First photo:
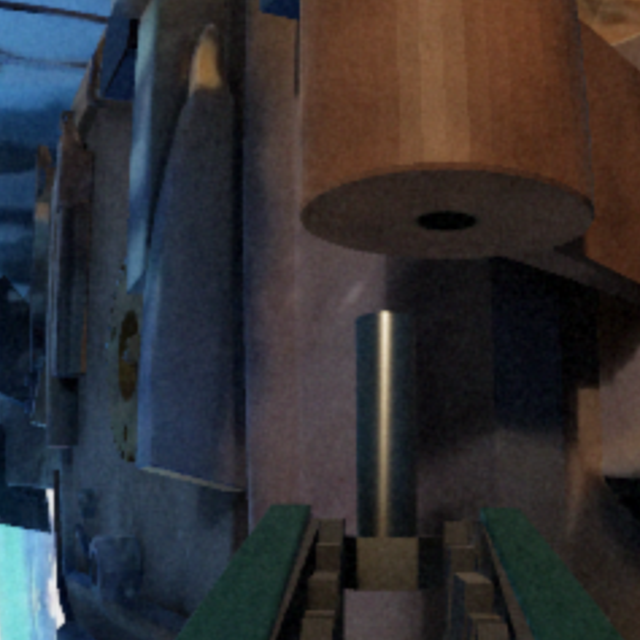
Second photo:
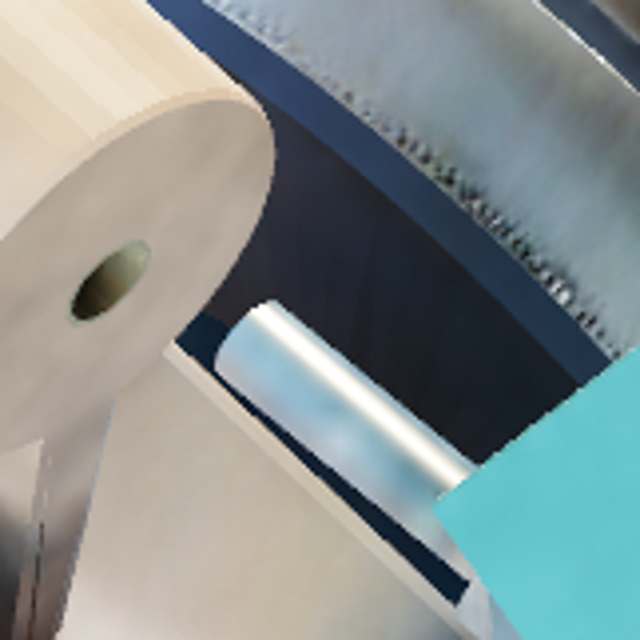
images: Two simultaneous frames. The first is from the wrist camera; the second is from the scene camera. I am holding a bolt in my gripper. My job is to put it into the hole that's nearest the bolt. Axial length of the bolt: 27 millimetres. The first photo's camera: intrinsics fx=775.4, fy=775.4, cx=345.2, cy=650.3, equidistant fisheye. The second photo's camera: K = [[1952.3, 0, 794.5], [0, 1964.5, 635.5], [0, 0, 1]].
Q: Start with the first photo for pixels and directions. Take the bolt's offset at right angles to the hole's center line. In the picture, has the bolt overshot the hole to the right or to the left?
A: It has overshot to the left.
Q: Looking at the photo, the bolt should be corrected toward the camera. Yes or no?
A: No
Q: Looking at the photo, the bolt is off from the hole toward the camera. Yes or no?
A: Yes
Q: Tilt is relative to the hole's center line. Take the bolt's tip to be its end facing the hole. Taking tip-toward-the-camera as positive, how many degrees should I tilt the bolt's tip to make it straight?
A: 3 degrees
